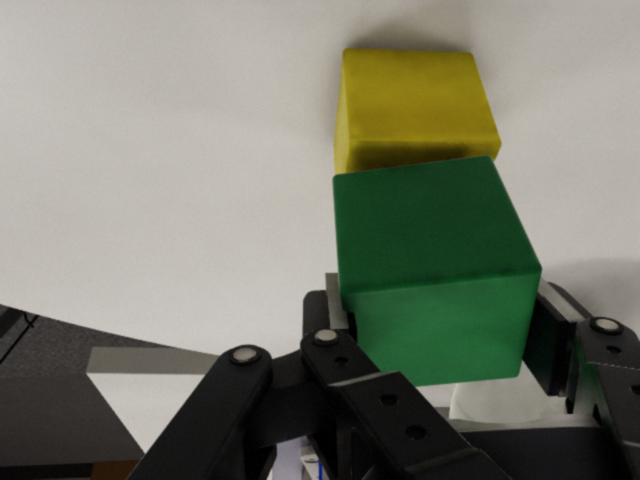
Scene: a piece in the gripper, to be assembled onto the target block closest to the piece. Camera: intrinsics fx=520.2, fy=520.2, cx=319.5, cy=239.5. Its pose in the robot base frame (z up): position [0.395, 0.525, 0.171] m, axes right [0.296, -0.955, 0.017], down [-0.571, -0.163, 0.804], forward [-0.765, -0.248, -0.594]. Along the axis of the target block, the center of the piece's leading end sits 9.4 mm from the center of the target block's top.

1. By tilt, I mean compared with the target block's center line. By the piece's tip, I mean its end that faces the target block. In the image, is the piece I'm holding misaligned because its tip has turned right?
No
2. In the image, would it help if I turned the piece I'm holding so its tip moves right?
Yes
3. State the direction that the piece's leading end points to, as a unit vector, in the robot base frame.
[-0.17, -0.05, -0.98]
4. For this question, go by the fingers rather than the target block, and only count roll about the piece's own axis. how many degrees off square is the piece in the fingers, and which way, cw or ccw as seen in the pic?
7° ccw
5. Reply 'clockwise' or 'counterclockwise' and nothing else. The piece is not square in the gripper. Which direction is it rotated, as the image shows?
counterclockwise
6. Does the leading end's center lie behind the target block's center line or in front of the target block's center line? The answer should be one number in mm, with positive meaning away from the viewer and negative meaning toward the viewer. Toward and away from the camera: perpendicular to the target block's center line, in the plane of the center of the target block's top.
+3.1
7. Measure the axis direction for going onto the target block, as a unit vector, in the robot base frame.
[0.00, 0.00, -1.00]
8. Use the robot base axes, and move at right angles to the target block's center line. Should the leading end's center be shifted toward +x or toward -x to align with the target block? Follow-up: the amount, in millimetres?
+x, 3.5 mm
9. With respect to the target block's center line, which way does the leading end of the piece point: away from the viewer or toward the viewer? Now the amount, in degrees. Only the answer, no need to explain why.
Away, 10 degrees
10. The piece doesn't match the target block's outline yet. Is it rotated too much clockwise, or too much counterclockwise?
It's rotated too much counterclockwise.
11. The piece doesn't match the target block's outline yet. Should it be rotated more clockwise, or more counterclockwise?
It should be rotated more clockwise.
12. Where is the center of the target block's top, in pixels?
[412, 194]
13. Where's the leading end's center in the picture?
[411, 221]
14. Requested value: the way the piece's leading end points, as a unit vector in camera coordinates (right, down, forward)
[-0.02, -0.68, 0.73]
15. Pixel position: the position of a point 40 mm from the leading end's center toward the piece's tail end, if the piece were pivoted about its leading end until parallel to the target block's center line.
[428, 325]
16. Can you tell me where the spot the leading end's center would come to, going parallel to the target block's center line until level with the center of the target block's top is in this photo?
[408, 200]
